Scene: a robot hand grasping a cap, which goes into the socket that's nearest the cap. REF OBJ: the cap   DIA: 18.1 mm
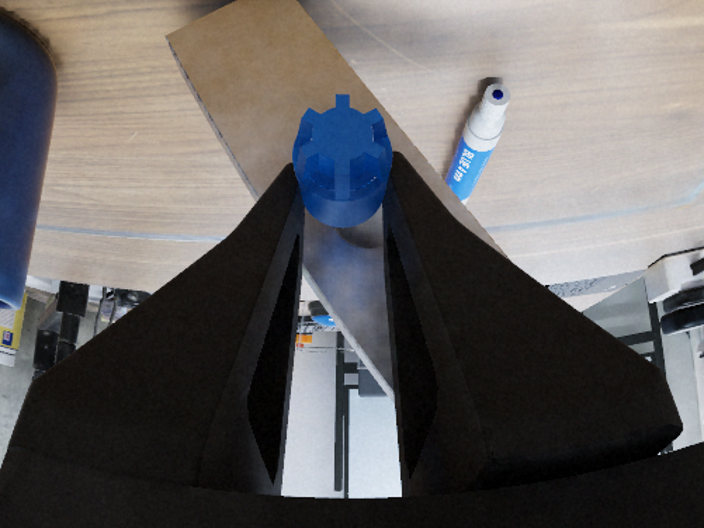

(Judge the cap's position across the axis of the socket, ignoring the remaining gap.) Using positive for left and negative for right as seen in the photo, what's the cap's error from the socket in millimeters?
+6.2 mm

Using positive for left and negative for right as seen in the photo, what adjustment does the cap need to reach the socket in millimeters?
-6.2 mm

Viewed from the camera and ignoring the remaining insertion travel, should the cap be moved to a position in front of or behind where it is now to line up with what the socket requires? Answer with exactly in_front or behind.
behind

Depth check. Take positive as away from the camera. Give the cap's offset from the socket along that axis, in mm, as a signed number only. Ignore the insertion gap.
-1.9

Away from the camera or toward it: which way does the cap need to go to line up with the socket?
away

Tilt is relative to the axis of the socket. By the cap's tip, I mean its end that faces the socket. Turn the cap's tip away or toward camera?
toward
